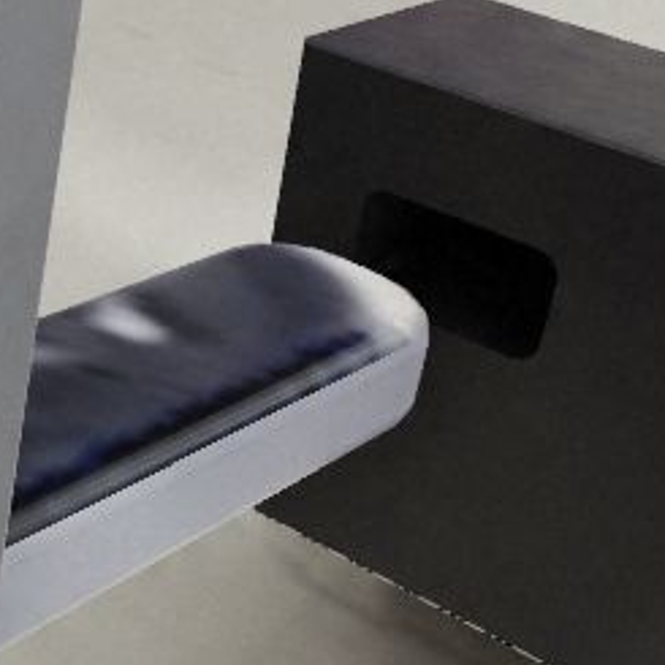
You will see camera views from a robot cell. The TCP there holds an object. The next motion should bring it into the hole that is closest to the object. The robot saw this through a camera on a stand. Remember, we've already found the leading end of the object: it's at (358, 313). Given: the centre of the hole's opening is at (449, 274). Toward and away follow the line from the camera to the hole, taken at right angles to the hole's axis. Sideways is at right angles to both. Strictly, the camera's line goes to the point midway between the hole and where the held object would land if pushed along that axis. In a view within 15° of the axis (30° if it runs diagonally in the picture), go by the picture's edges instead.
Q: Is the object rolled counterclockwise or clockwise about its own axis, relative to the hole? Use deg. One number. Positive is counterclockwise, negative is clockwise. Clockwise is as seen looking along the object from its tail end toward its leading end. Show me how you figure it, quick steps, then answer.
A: Across its leading end, its midline runs from (347, 362) to (370, 262)
Matched to the hole, that would run from (348, 362) to (369, 262)
So it's rolled about 1° clockwise
So: -1
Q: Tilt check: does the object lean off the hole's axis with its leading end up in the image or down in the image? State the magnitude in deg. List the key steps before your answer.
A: Leading end at (358, 313)
30 mm back along its center line: (103, 430)
If it were straight, that would be at (109, 445)
The difference has a component of 16.6 px up in the image
At about 15.56 px/mm, that's 16.6 / 15.56 = 1.1 mm
Its tail end leans asin(1.1 / 30) = 2° that way, so its leading end points down in the image
So: Down, 2°
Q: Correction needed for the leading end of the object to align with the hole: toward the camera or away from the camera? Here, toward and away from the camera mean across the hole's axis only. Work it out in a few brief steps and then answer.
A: Leading end at (358, 313), hole at (449, 274)
Gap along the axis ≈ 18.4 mm
Pushed straight in, it lands at (472, 252)
Its miss has a component of 30.6 px toward the camera
Scale that way ≈ 9.83 px/mm
Offset = 30.6 / 9.83 = 3.1 mm
So: Away
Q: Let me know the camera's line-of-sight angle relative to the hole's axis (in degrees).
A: 33°
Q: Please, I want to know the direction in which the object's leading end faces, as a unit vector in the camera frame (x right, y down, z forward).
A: [0.63, -0.28, 0.73]
